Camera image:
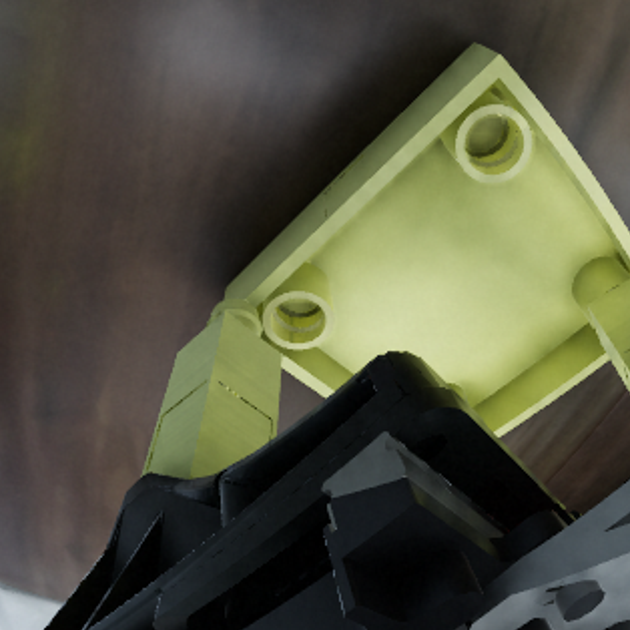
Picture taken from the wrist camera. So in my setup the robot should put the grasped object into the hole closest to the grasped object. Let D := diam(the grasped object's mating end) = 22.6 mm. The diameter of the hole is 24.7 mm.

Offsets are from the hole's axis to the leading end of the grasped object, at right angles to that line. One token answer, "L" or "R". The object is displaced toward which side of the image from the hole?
L
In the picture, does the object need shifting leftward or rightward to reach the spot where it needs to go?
It needs shifting rightward.
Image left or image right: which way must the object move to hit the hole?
Image right
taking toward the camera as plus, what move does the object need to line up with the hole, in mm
-3.2 mm
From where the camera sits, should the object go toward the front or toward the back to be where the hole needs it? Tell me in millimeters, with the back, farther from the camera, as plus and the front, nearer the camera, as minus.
+3.2 mm
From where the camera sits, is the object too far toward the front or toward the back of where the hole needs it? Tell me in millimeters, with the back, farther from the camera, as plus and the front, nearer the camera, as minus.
-3.2 mm
